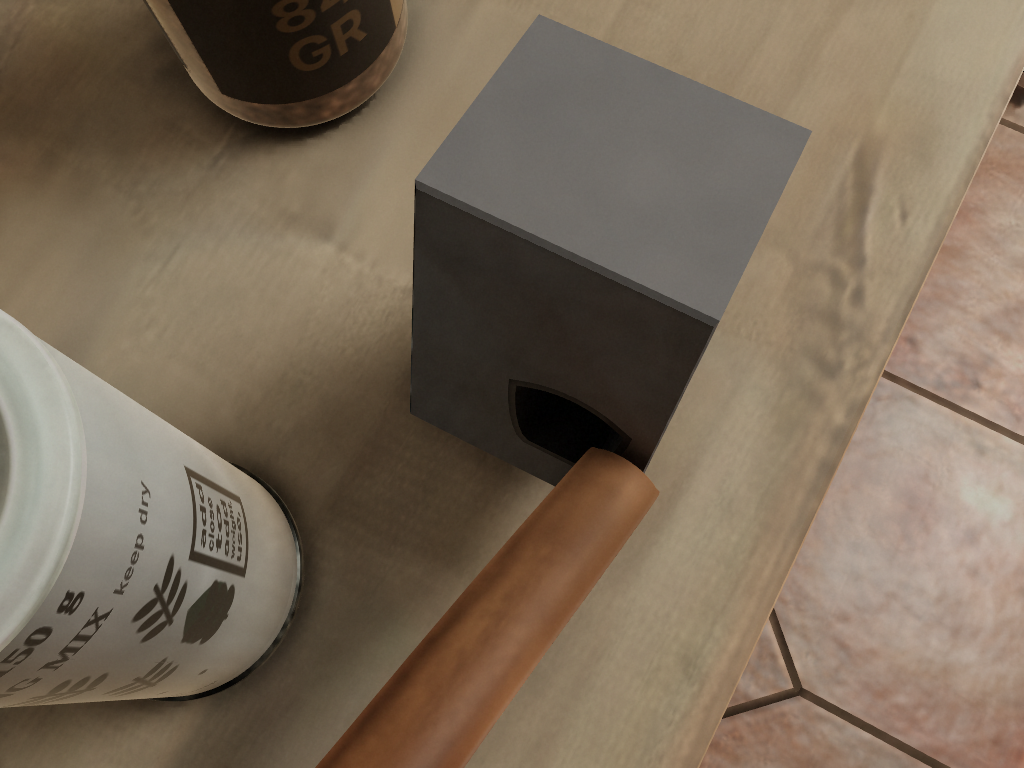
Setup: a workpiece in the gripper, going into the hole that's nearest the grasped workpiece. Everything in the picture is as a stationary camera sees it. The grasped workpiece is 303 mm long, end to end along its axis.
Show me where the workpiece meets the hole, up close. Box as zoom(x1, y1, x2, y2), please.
zoom(420, 280, 900, 760)
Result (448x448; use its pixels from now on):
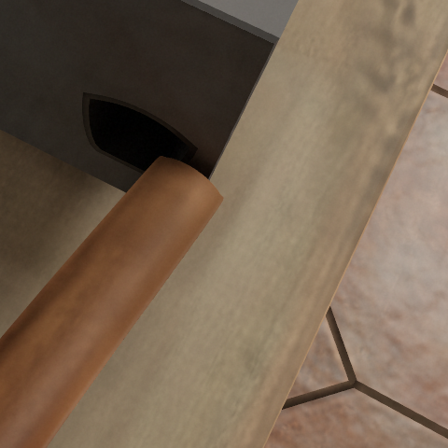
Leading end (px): [186, 189]
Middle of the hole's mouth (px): [134, 139]
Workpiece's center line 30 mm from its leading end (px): [82, 320]
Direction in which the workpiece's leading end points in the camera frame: [0.57, -0.59, 0.58]
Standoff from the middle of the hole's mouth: 2.9 mm
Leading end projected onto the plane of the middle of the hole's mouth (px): [193, 175]
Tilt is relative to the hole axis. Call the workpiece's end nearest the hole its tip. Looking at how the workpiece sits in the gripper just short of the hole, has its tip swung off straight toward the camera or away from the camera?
Its tip has swung 8° away from the camera.
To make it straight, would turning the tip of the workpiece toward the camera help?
Yes
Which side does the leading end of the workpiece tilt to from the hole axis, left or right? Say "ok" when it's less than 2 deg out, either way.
Right
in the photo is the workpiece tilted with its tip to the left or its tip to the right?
right
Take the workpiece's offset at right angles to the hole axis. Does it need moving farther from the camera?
No.
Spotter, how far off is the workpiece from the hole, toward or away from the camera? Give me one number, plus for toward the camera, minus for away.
-1.6 mm
